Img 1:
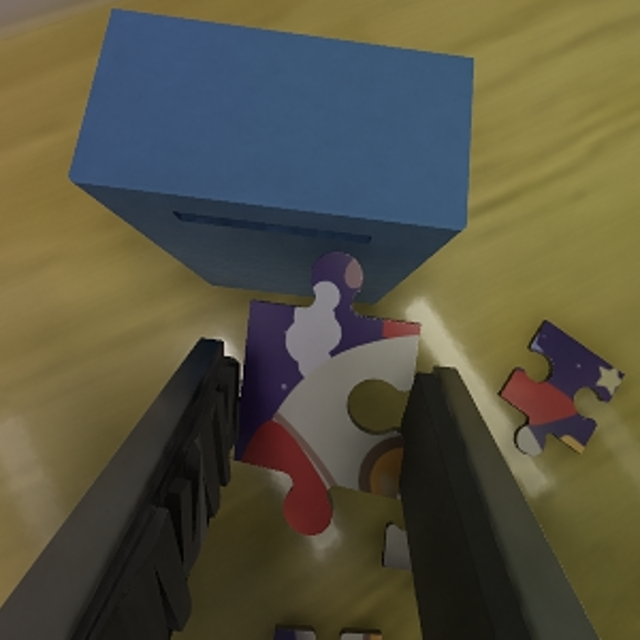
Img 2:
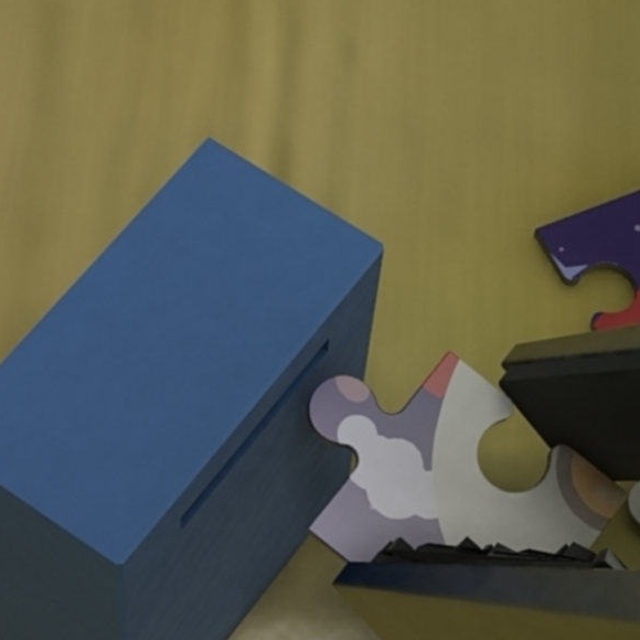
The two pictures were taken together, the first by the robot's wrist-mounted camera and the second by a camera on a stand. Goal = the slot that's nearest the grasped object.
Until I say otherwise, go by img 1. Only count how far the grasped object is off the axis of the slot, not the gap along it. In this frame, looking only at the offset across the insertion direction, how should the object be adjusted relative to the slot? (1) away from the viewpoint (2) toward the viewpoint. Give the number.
2

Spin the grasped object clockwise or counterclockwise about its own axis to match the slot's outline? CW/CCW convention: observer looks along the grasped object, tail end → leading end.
Clockwise

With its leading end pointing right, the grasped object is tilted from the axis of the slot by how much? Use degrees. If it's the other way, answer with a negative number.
-0.5

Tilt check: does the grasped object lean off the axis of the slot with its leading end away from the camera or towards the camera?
Towards

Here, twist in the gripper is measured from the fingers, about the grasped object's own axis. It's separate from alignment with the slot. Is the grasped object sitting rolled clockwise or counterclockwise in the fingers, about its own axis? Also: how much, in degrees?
Counterclockwise, 12.2 degrees

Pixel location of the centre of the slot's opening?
(274, 228)

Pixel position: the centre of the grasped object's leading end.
(340, 251)

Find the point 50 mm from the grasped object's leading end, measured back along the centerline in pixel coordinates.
(306, 524)

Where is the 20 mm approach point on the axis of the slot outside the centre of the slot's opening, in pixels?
(256, 351)

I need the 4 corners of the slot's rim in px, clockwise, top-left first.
(171, 211), (372, 236), (368, 244), (180, 220)

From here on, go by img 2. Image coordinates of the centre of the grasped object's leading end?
(315, 389)

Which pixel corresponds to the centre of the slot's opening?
(256, 432)

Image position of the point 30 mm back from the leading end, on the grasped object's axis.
(495, 533)

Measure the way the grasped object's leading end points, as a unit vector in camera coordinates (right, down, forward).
[-0.78, -0.62, 0.02]

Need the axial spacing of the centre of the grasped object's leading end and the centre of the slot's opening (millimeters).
1.3 mm

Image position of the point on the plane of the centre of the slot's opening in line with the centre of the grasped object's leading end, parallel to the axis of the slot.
(306, 383)

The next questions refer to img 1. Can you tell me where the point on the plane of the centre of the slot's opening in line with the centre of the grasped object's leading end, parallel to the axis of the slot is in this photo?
(341, 244)

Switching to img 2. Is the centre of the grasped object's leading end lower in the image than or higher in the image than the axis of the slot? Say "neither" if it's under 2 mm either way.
Higher

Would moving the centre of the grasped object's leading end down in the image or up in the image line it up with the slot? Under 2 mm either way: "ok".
Down

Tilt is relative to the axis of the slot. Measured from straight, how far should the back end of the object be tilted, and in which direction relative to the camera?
12.4°, toward the camera

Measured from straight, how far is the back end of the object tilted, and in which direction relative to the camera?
12.4°, away from the camera
